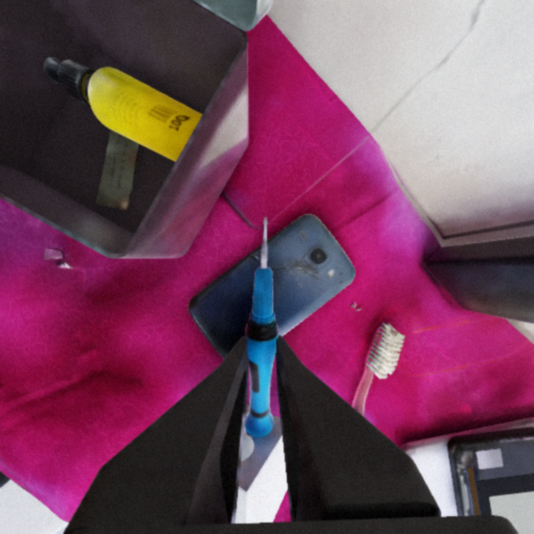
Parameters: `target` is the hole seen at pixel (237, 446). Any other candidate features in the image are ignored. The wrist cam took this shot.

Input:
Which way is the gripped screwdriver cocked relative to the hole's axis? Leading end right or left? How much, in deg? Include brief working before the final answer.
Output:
Leading end at (259, 423)
50 mm back along its center line: (261, 352)
If it were straight, that would be at (260, 339)
The difference has a component of 0.6 px left
At about 1.77 px/mm, that's 0.6 / 1.77 = 0.3 mm
Its back end leans asin(0.3 / 50) = 0° that way
So: 0°

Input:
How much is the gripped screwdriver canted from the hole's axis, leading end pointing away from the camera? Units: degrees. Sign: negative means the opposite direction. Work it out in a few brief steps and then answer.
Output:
If it were straight, the gripped screwdriver would be seen about 53° from end-on
It's seen about 37° from end-on
Its back end leans 53 - 37 = 16° towards the camera, so its leading end points away from the camera
So: 16

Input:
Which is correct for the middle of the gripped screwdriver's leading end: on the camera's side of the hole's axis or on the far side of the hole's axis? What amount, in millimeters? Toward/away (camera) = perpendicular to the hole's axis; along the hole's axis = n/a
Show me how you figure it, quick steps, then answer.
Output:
Leading end at (259, 423), hole at (237, 446)
Gap along the axis ≈ 4.4 mm
Pushed straight in, it lands at (258, 430)
Its miss has a component of 15.0 px away from the camera
Scale that way ≈ 1.46 px/mm
Offset = 15.0 / 1.46 = 10.3 mm
So: 10.3 mm to the far side

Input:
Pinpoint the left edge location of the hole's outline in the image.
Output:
(220, 446)

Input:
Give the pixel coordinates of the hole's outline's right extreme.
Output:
(254, 445)

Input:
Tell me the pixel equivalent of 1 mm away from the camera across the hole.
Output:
1.6

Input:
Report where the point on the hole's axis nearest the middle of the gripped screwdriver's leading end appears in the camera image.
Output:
(237, 438)
